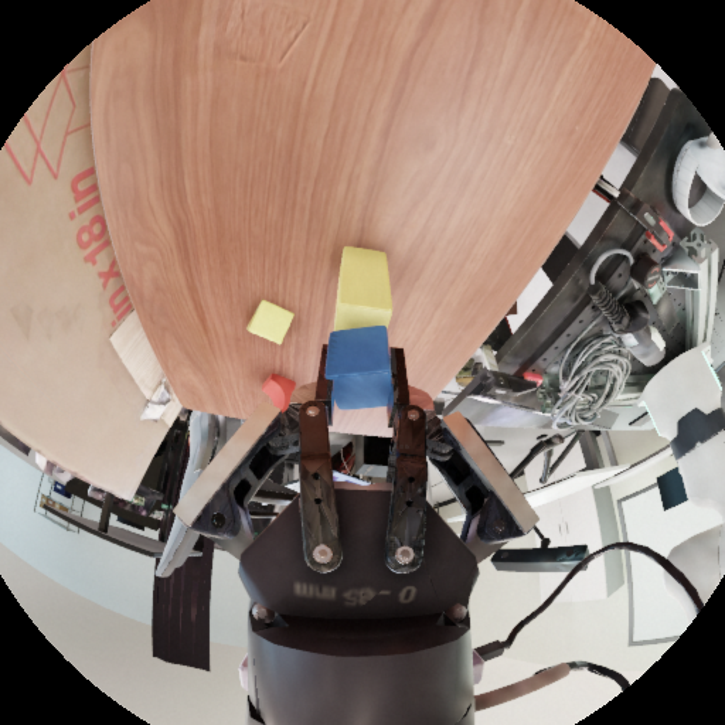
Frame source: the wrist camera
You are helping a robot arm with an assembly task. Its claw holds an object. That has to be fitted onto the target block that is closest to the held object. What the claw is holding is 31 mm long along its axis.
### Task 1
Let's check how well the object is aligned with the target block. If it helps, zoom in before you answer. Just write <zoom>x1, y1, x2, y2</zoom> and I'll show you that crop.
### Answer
<zoom>280, 280, 430, 430</zoom>
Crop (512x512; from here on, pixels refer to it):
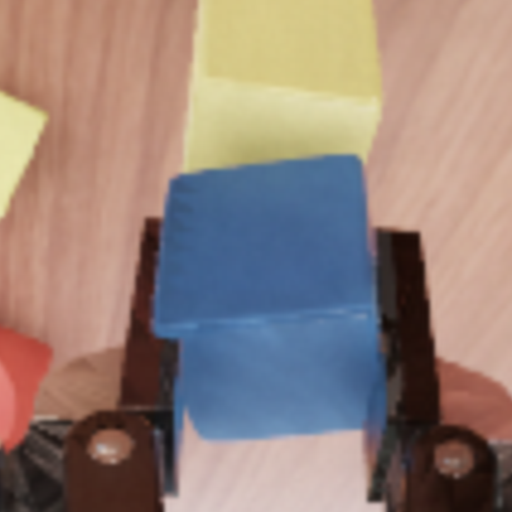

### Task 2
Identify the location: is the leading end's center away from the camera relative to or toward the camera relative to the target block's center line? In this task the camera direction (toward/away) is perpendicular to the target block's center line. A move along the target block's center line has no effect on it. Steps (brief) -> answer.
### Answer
Leading end at [278, 226], target block at [277, 160]
Gap along the axis ≈ 7.8 mm
Pushed straight on, it lands at [278, 190]
Its miss has a component of 30.4 px away from the camera
Scale that way ≈ 4.17 px/mm
Offset = 30.4 / 4.17 = 7.3 mm
Final answer: away

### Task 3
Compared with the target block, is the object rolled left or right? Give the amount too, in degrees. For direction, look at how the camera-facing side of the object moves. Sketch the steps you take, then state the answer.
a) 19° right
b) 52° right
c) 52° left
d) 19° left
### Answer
Across its leading end, its midline runs from [188, 236] to [371, 216]
Matched to the target block, that would run from [186, 215] to [369, 237]
So it's rolled about 19° left
Final answer: d

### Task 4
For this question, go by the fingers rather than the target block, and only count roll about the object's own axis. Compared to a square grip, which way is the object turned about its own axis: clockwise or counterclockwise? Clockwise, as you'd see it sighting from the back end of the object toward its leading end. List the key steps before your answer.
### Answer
Across its leading end, its midline runs from [188, 236] to [371, 216]
Square in the fingers, that would run from [185, 222] to [371, 231]
So it's rolled about 13° counterclockwise
Final answer: counterclockwise

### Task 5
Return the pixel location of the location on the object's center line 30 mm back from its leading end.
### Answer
[278, 380]

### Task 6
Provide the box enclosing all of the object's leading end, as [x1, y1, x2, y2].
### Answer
[165, 146, 379, 295]

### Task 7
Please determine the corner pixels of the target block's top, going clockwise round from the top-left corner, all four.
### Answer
[197, 81], [387, 106], [345, 227], [177, 209]

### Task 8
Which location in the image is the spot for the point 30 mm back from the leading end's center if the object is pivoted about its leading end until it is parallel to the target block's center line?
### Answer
[279, 387]

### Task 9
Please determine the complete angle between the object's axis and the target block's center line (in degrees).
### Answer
3°
